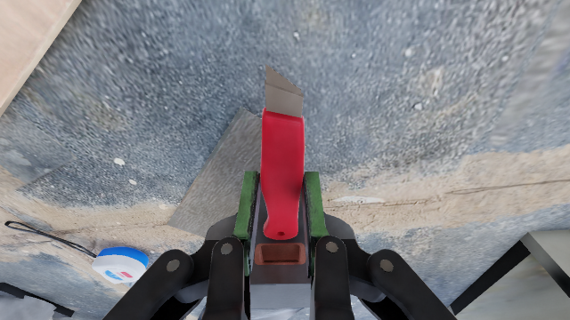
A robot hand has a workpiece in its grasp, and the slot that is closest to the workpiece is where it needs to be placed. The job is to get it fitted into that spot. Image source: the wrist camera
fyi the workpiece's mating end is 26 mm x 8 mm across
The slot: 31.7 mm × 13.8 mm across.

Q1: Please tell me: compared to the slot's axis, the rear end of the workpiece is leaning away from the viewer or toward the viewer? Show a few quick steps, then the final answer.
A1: If it were straight, the workpiece would be seen about 31° from end-on
It's seen about 22° from end-on
Its rear end leans 31 - 22 = 9° toward the viewer, so its leading end points away from the viewer
Answer: toward
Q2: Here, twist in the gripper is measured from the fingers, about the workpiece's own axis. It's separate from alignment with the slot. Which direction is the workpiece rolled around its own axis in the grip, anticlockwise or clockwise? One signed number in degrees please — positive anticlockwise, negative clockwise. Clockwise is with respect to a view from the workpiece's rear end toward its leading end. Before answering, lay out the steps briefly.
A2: Across its leading end, its midline runs from (273, 235) to (288, 235)
Square in the fingers, that would run from (273, 235) to (288, 235)
So it's rolled about 0°
Answer: 0
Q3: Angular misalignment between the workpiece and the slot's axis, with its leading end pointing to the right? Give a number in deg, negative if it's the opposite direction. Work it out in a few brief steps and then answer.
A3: Leading end at (280, 235)
50 mm back along its center line: (280, 204)
If it were straight, that would be at (278, 194)
The difference has a component of 1.2 px to the right
At about 1.57 px/mm, that's 1.2 / 1.57 = 0.8 mm
Its rear end leans asin(0.8 / 50) = 1° that way, so its leading end points to the left
Answer: -1
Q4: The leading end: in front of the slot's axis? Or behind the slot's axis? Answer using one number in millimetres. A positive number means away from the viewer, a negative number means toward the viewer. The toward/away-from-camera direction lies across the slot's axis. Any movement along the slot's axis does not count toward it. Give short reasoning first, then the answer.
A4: Leading end at (280, 235), slot at (280, 253)
Gap along the axis ≈ 2.9 mm
Pushed straight in, it lands at (280, 237)
Its miss has a component of 15.6 px away from the viewer
Scale that way ≈ 1.2 px/mm
Offset = 15.6 / 1.2 = 13.0 mm
Answer: +13.0
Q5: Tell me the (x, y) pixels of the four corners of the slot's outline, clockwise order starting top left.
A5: (260, 245), (300, 244), (301, 262), (258, 262)
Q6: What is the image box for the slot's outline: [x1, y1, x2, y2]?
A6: [258, 244, 301, 262]
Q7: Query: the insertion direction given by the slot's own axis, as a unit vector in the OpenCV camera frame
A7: [0.01, 0.76, 0.65]
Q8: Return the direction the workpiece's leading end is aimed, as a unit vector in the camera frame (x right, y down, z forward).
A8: [-0.01, 0.65, 0.76]
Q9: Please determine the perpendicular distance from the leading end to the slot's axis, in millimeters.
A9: 13.0
